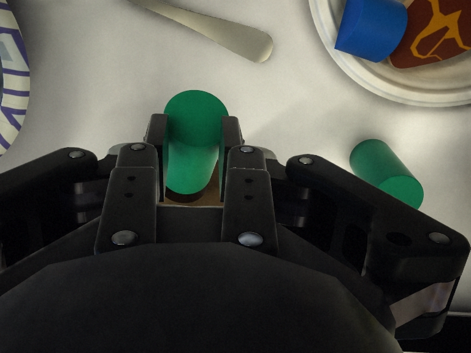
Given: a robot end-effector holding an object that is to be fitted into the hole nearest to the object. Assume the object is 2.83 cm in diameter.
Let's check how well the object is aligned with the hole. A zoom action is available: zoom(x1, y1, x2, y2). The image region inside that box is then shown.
zoom(60, 50, 240, 230)
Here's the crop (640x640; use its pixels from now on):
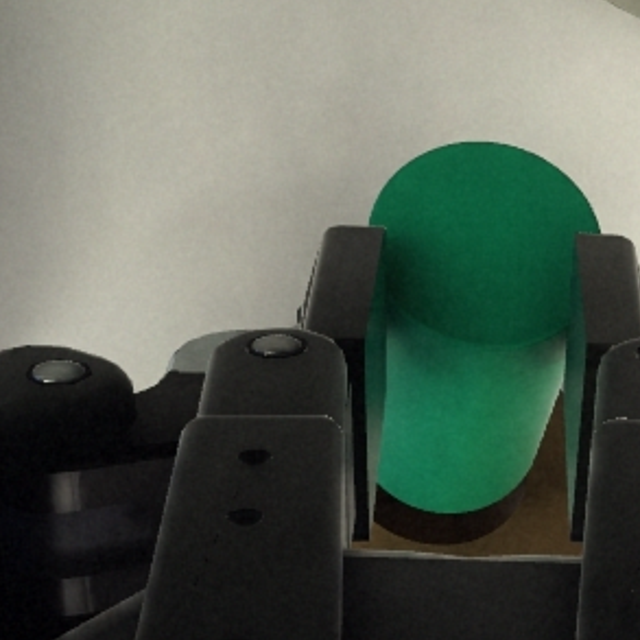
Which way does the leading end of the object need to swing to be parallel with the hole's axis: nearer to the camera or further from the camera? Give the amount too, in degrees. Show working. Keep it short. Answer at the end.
If it were straight, the object would be seen about 35° from end-on
It's seen about 23° from end-on
Its tail end leans 35 - 23 = 12° nearer to the camera, so its leading end points further from the camera
Answer: 12° nearer
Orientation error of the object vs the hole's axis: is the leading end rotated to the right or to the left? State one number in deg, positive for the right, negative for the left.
1
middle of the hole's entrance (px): (435, 464)
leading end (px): (447, 426)
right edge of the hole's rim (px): (525, 487)
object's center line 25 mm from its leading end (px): (461, 358)
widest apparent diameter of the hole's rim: 187 px
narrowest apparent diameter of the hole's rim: 153 px
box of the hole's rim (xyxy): [341, 389, 526, 545]
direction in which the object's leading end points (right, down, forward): [-0.18, 0.36, 0.91]
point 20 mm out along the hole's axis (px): (454, 391)
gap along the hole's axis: 10.2 mm
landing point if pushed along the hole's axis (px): (437, 463)
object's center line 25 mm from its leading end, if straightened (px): (473, 326)
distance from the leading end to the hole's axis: 0.5 mm
